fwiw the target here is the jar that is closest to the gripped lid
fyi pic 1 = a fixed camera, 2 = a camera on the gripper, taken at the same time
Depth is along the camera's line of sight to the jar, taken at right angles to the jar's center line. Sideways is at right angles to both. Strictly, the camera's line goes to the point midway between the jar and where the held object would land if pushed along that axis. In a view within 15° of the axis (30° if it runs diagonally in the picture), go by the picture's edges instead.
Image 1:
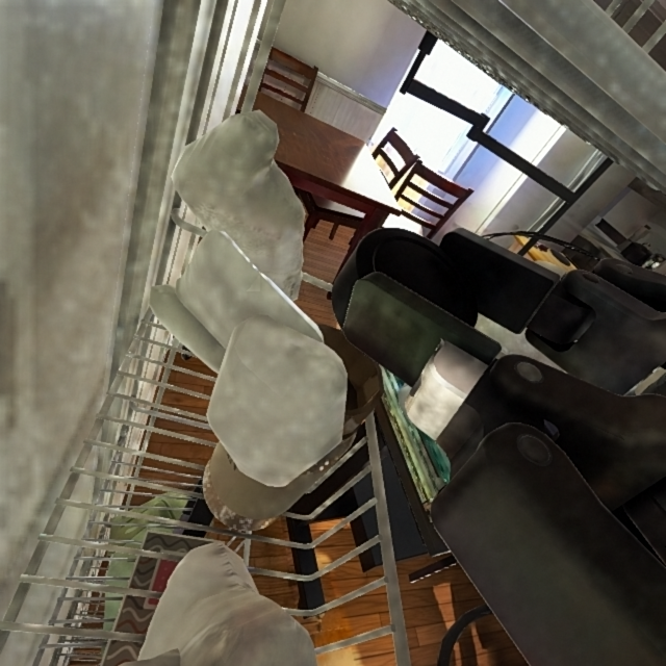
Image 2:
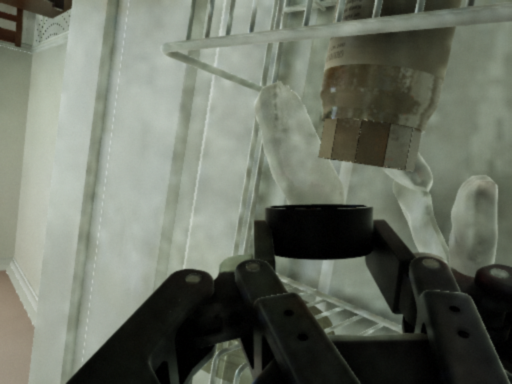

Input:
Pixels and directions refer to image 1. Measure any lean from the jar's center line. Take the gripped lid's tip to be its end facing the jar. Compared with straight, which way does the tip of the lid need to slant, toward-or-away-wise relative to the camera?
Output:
Toward the camera
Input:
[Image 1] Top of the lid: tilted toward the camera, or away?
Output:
Toward
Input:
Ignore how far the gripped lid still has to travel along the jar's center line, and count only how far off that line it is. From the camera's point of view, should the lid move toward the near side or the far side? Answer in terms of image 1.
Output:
Toward the near side.
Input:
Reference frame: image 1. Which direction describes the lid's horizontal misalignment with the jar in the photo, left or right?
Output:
Right
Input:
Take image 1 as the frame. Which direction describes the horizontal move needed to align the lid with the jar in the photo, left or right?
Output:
Left
